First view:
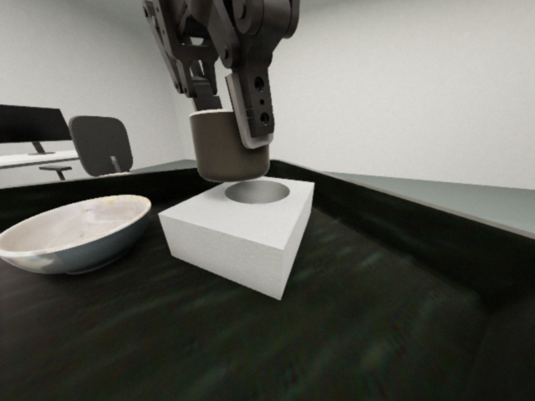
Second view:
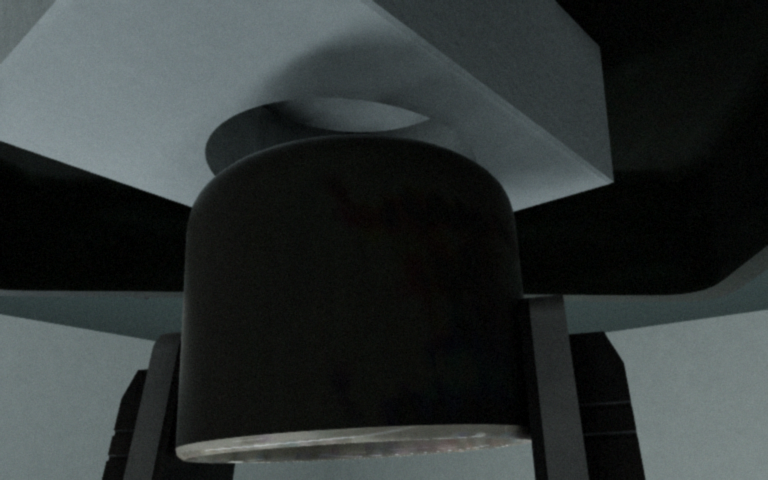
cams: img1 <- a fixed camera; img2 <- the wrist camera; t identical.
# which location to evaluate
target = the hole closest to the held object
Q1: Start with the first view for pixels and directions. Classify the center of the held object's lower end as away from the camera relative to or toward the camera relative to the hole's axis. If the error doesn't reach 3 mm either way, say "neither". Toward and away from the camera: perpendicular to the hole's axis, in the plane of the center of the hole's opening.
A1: neither

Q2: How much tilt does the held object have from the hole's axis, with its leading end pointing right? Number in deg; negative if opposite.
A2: +1

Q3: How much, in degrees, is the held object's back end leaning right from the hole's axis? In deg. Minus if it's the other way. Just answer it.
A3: -1

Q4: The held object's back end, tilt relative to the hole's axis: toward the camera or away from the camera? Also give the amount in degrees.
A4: away, 4°

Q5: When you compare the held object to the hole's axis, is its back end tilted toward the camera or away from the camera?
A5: away

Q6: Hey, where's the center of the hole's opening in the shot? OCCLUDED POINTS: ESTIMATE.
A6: (257, 189)

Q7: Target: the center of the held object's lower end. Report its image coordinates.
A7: (235, 175)

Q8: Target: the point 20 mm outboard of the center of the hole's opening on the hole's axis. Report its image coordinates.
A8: (257, 167)

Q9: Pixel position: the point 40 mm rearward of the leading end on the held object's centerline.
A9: (230, 122)

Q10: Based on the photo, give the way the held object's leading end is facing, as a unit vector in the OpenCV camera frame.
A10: [0.03, 0.94, 0.35]

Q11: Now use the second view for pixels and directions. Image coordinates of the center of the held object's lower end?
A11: (352, 199)

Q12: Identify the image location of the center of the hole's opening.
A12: (343, 172)

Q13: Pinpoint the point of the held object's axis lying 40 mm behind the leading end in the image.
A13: (361, 424)

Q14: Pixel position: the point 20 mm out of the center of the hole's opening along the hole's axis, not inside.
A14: (338, 259)

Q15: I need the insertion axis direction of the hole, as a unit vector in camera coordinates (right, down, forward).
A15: [0.03, -0.94, 0.35]

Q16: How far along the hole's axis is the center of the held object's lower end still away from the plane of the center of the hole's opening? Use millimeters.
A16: 14.3 mm

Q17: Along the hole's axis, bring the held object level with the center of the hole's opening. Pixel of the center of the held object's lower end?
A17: (355, 130)

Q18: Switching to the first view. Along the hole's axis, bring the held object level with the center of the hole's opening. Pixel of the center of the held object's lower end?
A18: (237, 191)
